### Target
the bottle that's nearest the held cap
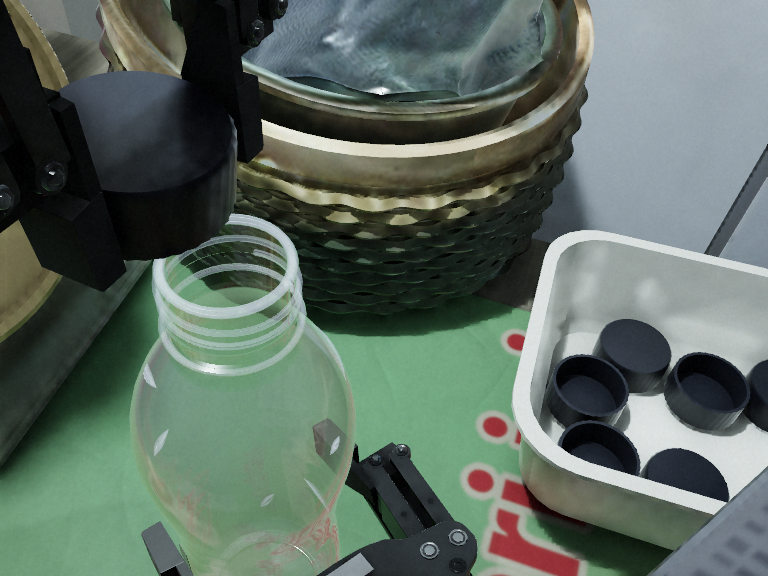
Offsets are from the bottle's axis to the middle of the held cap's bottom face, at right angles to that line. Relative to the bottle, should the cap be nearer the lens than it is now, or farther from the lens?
Nearer

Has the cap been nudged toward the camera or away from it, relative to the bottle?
Away from it

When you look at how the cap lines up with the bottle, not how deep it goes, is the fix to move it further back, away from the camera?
No

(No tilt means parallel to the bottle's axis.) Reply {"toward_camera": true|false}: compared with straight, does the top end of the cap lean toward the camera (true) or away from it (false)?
{"toward_camera": true}

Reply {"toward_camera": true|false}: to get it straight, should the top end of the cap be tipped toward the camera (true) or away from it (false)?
{"toward_camera": false}

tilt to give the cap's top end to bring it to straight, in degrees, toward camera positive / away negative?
-4°

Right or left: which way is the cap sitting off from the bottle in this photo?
left

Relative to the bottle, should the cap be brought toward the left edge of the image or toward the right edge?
It should be brought toward the right edge.

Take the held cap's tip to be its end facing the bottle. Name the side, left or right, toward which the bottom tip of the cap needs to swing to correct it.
right
